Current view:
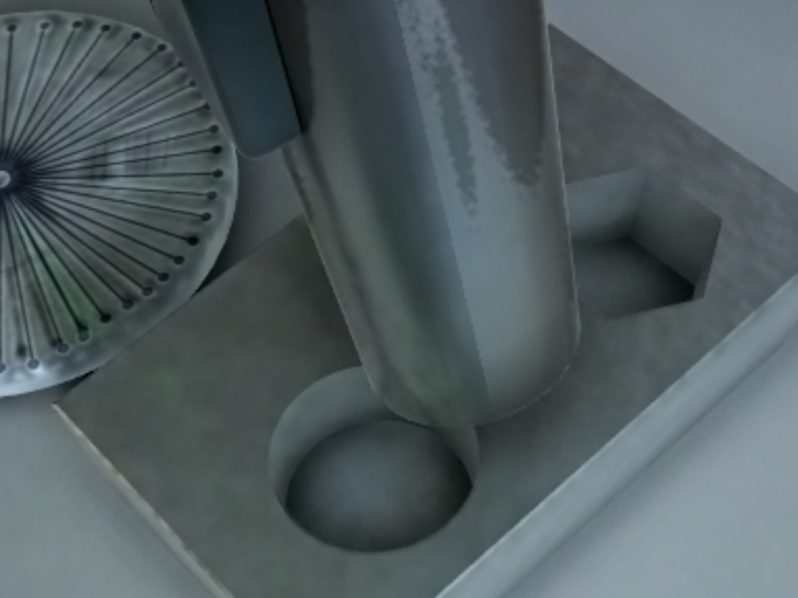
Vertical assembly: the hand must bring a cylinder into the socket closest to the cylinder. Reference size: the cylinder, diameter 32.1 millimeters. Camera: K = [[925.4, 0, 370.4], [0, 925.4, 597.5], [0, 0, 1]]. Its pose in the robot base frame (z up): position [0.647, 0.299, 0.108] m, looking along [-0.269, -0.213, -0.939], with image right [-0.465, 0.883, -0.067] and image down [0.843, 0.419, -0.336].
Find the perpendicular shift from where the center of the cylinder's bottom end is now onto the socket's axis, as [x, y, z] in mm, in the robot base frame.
[17.4, -8.3, 0.0]

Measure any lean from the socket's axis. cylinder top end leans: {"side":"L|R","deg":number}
{"side":"L","deg":12}

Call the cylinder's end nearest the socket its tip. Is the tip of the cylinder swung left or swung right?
It's swung right.

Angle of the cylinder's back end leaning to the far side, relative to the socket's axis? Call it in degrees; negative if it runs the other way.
+11

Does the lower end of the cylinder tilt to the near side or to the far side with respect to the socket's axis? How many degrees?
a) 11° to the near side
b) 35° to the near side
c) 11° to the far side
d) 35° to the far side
a

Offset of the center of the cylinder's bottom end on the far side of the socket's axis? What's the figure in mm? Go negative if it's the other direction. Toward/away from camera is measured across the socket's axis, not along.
+11

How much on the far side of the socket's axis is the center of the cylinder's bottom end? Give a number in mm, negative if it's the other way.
+11

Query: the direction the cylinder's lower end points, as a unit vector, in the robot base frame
[0.07, 0.27, -0.96]

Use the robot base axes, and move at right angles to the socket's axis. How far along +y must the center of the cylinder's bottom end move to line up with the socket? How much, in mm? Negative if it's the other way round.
-8

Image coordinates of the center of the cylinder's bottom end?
(471, 346)

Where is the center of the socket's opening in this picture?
(372, 455)

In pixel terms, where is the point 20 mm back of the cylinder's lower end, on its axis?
(443, 236)

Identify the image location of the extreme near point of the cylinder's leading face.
(472, 428)

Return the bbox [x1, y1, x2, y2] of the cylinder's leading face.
[367, 270, 580, 429]

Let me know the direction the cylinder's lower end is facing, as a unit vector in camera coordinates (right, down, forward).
[0.27, 0.50, 0.83]

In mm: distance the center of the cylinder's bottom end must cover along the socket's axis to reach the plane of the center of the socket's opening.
12 mm

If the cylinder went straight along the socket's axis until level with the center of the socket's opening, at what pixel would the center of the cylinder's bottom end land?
(468, 388)
